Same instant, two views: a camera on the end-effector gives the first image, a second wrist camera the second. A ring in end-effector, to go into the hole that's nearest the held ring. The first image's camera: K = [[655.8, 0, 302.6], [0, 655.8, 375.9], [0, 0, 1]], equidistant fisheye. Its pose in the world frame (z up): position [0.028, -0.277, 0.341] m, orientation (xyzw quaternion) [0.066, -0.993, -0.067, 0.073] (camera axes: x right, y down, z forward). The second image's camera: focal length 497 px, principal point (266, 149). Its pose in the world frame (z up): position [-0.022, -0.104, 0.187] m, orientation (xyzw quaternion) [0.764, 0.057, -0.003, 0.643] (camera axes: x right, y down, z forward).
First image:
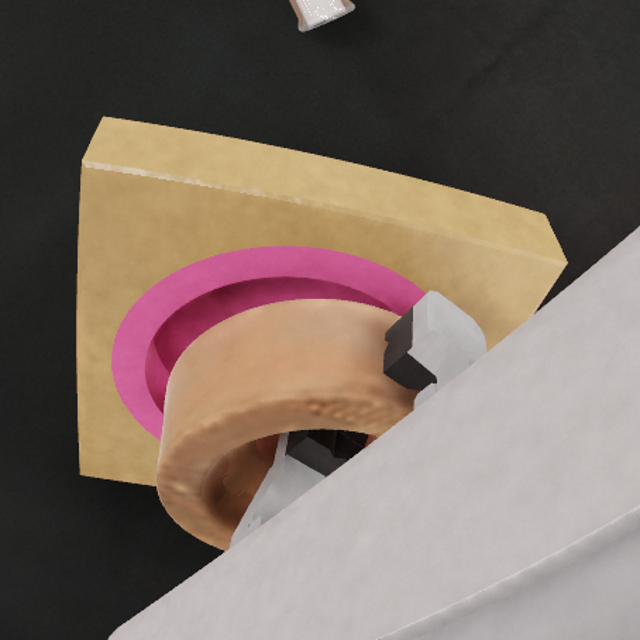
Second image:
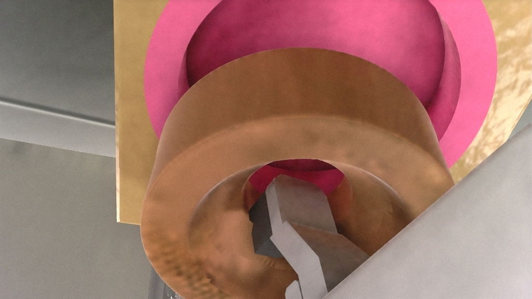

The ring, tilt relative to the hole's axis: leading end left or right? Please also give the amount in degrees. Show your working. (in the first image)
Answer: Leading end at (312, 404)
10 mm back along its center line: (313, 433)
If it were straight, that would be at (313, 434)
The difference has a component of 0.1 px right
At about 3.77 px/mm, that's 0.1 / 3.77 = 0.0 mm
Its back end leans asin(0.0 / 10) = 0° that way
Answer: 0°
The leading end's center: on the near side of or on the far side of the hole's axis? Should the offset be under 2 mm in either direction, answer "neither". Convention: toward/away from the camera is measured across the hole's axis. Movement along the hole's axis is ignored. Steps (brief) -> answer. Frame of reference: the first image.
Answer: The first image: leading end at (312, 404), hole at (285, 383)
The second image: leading end at (295, 167), hole at (317, 103)
Let g be the gap along the axis, d the offset away from the first image's camera, and s the offset to the right in the first image
s ≈ 7.8 mm
In the first image it looks 5.8 mm out along the axis: 0.77 g + 0.64 d - 0.02 s = 5.8
In the second image it looks 17.6 mm out along the axis: 0.55 g - 0.83 d - 0.07 s = 17.6
Solving: g = 16.7 mm, d = -10.8 mm
Answer: near side
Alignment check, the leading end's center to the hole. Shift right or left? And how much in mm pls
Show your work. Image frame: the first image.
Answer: Leading end at (312, 404), hole at (285, 383)
Gap along the axis ≈ 16.7 mm
Pushed straight in, it lands at (310, 359)
Its miss has a component of 26.3 px right
Scale that way ≈ 3.37 px/mm
Offset = 26.3 / 3.37 = 7.8 mm
Answer: left, 7.8 mm
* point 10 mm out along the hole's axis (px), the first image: (285, 409)
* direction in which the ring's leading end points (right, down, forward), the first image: [-0.02, -0.75, 0.66]
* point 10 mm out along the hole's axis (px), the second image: (319, 122)
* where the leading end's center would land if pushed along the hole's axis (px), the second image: (294, 133)
